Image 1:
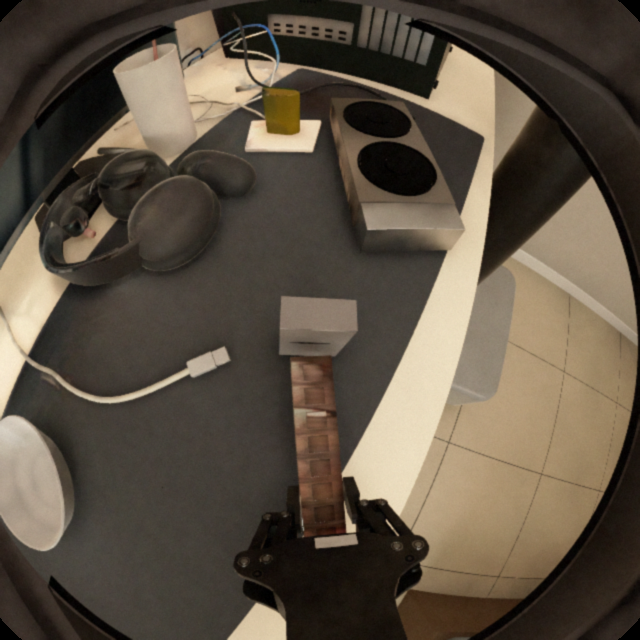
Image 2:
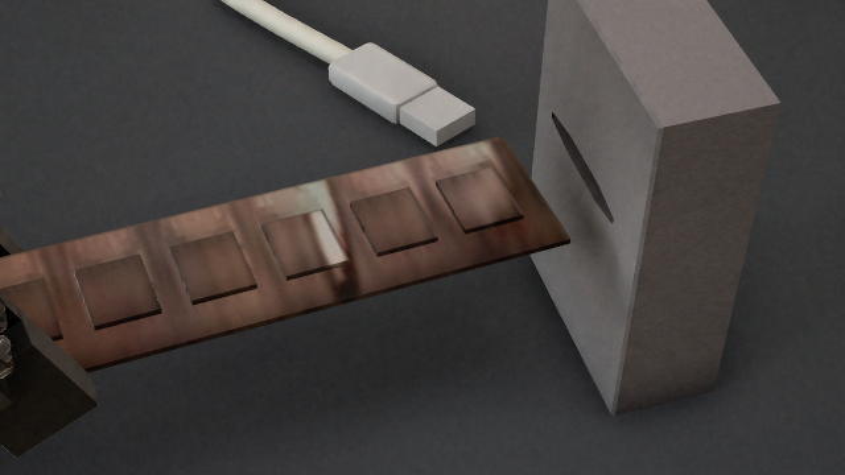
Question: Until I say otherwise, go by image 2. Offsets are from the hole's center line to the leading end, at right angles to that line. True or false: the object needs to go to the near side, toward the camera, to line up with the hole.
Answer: True
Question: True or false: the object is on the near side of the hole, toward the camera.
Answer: False
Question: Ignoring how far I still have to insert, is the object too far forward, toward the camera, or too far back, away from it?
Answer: It's too far back.
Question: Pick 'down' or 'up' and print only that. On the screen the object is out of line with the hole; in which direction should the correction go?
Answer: up
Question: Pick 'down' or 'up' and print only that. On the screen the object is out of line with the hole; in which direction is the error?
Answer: down
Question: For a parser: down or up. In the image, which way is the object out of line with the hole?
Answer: down
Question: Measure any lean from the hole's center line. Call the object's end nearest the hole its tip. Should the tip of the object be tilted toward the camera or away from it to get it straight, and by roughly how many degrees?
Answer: Toward the camera, 4°
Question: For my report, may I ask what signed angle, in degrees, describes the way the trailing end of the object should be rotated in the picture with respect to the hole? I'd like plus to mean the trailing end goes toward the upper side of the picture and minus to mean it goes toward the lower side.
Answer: +2°
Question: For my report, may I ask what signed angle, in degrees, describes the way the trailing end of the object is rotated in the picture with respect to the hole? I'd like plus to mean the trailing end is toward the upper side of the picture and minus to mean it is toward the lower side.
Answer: -2°
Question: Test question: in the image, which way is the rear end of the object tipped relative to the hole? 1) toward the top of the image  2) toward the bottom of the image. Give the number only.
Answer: 2
